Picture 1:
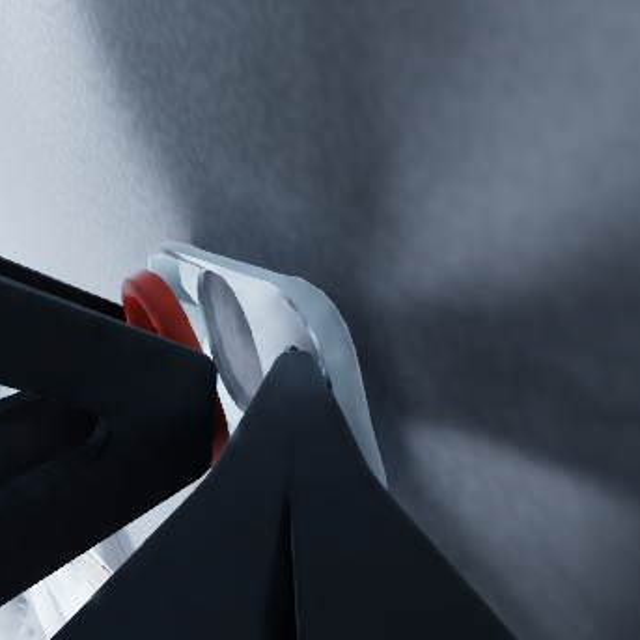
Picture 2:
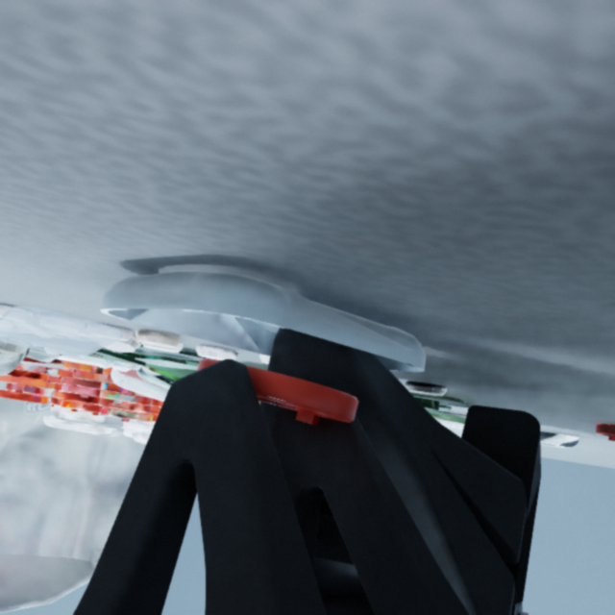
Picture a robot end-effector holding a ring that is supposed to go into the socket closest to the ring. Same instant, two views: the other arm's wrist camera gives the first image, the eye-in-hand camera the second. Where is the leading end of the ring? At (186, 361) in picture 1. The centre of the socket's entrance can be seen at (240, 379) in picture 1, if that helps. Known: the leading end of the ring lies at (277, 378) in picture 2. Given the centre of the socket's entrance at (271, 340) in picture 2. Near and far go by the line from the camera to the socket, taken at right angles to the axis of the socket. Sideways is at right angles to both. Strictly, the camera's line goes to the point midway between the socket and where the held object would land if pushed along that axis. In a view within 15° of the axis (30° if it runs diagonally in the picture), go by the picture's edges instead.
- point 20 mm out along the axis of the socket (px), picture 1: (112, 444)
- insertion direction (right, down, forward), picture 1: [0.83, -0.26, 0.50]
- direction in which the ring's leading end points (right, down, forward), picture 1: [0.84, -0.33, 0.43]
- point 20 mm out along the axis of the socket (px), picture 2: (251, 459)
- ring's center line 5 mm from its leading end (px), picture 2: (269, 408)
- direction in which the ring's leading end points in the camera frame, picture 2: [0.26, -0.95, 0.16]
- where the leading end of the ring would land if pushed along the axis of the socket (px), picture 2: (284, 339)
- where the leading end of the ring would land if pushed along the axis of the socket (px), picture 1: (225, 342)

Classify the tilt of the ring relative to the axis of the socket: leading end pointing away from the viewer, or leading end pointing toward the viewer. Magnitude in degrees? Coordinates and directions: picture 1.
5° toward

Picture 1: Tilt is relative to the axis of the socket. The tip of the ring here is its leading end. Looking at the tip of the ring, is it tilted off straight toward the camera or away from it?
Toward

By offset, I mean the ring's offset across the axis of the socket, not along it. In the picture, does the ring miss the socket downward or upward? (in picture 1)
It misses upward in the picture.

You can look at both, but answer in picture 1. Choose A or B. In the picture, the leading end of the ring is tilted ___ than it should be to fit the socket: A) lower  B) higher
B

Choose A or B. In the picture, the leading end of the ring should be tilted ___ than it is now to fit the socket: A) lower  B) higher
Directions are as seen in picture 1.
A
